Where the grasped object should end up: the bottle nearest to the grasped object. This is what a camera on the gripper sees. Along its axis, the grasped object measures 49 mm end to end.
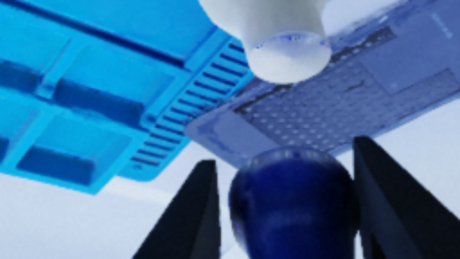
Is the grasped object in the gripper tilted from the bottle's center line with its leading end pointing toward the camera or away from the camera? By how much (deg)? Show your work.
If it were straight, the grasped object would be seen about 63° from end-on
It's seen about 45° from end-on
Its back end leans 63 - 45 = 18° toward the camera, so its leading end points away from the camera
So: 18° away
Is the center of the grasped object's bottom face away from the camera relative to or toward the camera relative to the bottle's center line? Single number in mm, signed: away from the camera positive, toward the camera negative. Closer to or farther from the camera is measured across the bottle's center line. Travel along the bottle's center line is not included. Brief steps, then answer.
Leading end at (291, 194), bottle at (289, 58)
Gap along the axis ≈ 25.1 mm
Pushed straight on, it lands at (272, 76)
Its miss has a component of 14.6 px away from the camera
Scale that way ≈ 3.04 px/mm
Offset = 14.6 / 3.04 = 4.8 mm
So: 4.8
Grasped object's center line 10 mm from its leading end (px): (299, 243)
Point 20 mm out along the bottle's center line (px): (307, 147)
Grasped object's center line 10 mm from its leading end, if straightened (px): (300, 255)
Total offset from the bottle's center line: 6.4 mm
